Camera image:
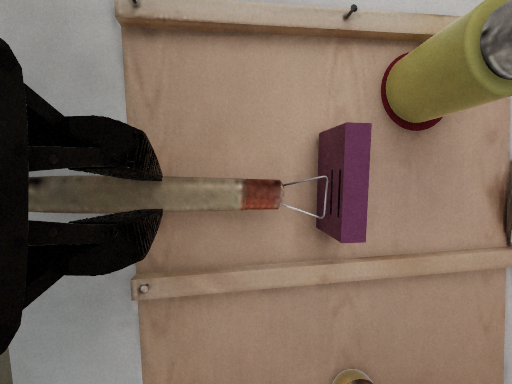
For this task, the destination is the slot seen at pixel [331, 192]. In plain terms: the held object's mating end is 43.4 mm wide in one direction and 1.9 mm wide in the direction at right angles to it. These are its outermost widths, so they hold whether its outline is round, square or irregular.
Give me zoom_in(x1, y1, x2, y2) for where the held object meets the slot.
zoom_in(170, 100, 360, 290)
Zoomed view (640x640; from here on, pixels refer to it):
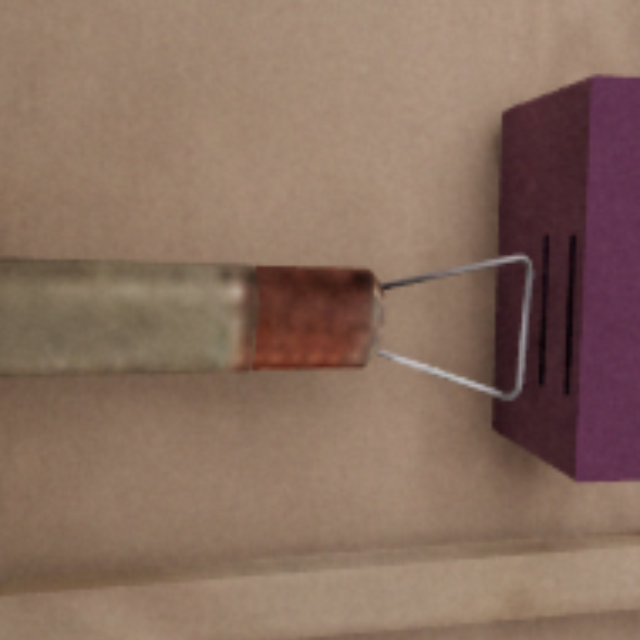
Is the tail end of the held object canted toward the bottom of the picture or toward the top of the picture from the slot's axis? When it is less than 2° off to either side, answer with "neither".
neither
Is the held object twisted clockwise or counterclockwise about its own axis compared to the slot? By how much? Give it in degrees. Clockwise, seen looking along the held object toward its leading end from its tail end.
clockwise, 2.8°
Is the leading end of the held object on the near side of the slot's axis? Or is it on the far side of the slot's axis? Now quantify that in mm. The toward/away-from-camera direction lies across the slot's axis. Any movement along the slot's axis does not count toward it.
Unclear from this view: probably between 1 mm to the far side and 11 mm to the far side. A closer look or another angle would help.
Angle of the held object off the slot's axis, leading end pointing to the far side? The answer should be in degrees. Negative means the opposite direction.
12.4
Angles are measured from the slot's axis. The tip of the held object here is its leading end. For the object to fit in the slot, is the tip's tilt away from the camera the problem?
Yes
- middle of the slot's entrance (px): [544, 310]
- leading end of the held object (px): [527, 328]
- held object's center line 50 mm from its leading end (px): [375, 328]
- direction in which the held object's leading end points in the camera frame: [0.94, 0.00, 0.34]
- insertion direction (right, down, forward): [0.99, 0.00, 0.13]
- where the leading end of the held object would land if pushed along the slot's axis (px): [538, 328]
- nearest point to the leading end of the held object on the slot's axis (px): [532, 310]
